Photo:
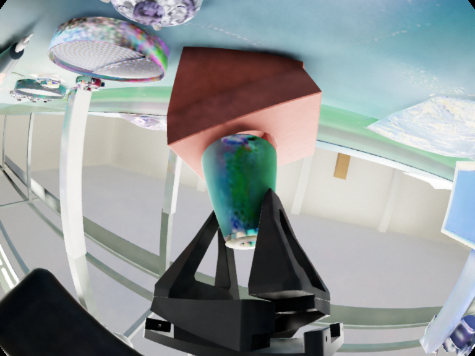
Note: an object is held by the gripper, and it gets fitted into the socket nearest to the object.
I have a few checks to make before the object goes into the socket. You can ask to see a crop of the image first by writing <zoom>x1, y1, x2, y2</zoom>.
<zoom>120, 120, 330, 330</zoom>
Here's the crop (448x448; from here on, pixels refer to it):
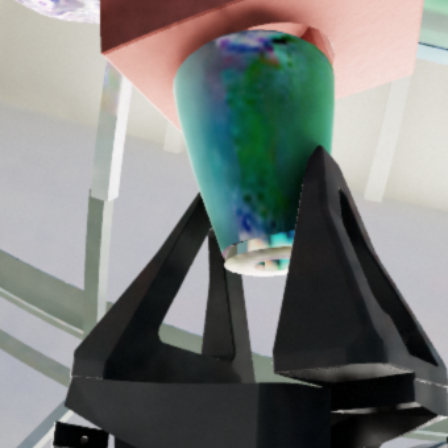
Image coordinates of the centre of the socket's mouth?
(262, 74)
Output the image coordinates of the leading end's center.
(253, 82)
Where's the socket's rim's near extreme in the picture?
(249, 27)
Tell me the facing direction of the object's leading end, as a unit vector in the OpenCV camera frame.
[-0.07, -0.82, 0.57]
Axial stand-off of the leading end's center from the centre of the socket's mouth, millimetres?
8.3 mm
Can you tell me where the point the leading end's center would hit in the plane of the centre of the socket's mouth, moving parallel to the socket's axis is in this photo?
(248, 65)
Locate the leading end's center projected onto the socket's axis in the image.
(266, 90)
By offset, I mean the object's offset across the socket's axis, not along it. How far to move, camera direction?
9.2 mm away from the camera.
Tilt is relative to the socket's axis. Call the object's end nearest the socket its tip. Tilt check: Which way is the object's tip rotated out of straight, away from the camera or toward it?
The tip is rotated 9° away from the camera.
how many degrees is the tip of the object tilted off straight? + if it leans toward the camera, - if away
-9°
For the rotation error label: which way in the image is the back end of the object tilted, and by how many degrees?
Left, 8°
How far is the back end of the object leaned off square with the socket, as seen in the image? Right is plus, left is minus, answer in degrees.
-8°
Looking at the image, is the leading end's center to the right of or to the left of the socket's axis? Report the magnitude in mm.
left, 4.2 mm
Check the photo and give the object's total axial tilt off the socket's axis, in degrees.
12 degrees
